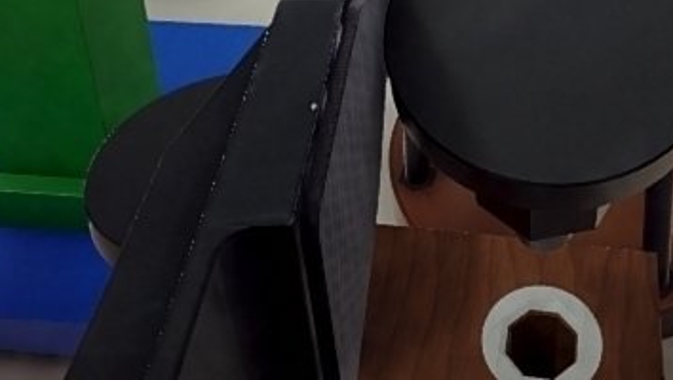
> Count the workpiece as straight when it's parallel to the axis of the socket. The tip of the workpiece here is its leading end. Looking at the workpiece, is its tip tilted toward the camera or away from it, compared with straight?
away
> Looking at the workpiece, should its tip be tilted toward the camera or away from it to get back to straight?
toward
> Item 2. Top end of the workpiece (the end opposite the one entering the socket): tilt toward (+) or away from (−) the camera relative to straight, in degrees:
20°
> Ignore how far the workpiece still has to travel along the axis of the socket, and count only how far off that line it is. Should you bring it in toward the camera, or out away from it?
In toward the camera
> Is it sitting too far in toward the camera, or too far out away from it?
Too far out away from it
